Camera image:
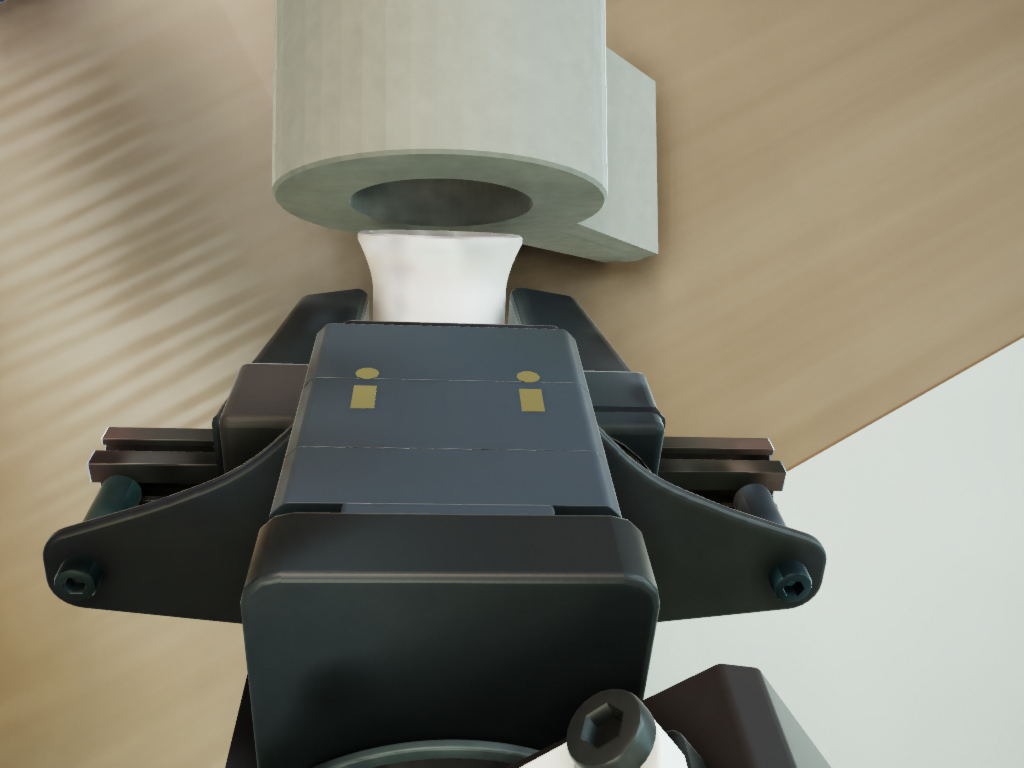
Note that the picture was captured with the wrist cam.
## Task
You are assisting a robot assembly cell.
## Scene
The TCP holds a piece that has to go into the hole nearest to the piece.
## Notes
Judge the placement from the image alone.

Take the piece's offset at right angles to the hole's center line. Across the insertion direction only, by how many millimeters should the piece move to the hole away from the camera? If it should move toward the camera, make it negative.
-3 mm
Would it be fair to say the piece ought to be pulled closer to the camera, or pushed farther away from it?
pulled
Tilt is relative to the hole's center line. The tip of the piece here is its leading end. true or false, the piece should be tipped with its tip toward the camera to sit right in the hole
false
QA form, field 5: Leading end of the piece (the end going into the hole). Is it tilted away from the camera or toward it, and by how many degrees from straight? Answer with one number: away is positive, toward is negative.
-15°
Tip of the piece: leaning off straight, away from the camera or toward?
Toward
